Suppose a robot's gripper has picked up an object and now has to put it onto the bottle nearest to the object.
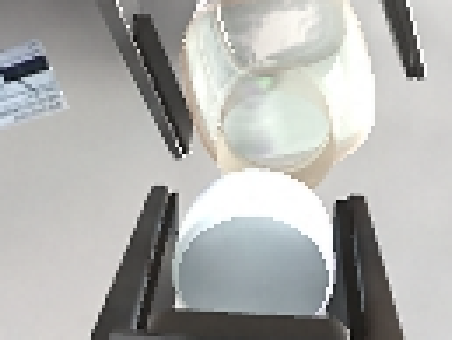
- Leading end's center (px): [256, 236]
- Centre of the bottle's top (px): [275, 148]
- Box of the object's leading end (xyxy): [181, 169, 331, 298]
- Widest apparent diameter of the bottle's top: 120 px
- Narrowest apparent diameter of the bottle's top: 108 px
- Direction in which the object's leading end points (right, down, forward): [0.06, -0.25, 0.97]
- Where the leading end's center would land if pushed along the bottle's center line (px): [258, 190]

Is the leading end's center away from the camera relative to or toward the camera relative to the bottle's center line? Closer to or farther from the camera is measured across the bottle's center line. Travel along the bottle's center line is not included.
Away

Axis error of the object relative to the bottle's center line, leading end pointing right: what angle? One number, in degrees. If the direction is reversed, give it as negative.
0
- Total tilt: 1 degree
